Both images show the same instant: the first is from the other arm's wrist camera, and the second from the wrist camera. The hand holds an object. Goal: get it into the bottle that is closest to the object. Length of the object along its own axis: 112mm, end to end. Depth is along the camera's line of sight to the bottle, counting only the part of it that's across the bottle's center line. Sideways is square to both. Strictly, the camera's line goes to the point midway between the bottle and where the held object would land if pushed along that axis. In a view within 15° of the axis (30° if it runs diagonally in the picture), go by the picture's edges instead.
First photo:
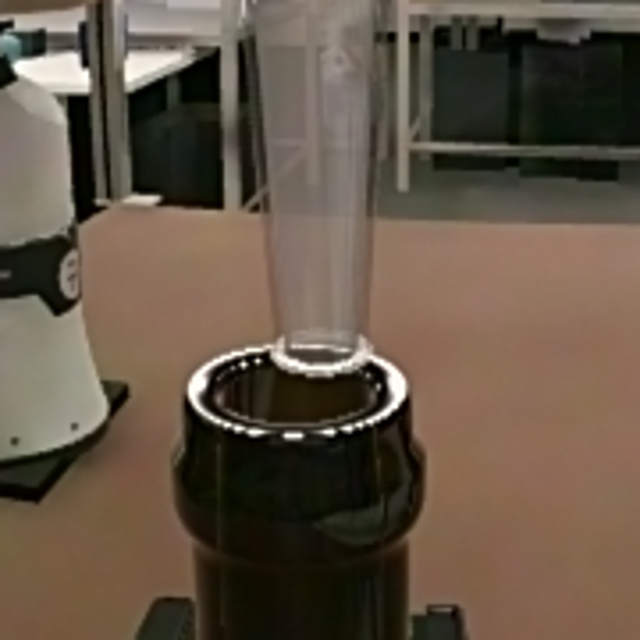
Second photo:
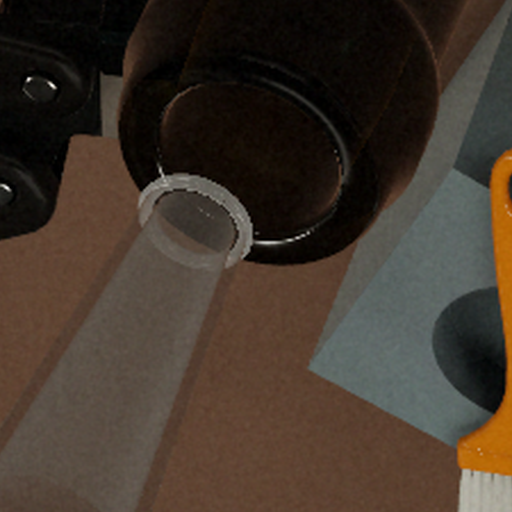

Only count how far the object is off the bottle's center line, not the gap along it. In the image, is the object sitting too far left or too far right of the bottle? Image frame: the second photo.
Left

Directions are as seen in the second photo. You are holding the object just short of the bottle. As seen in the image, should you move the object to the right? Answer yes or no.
Yes

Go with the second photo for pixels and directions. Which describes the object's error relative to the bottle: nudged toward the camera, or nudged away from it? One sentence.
It's nudged away from the camera.

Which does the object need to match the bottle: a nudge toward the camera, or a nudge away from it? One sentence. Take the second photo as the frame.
It needs a nudge toward the camera.
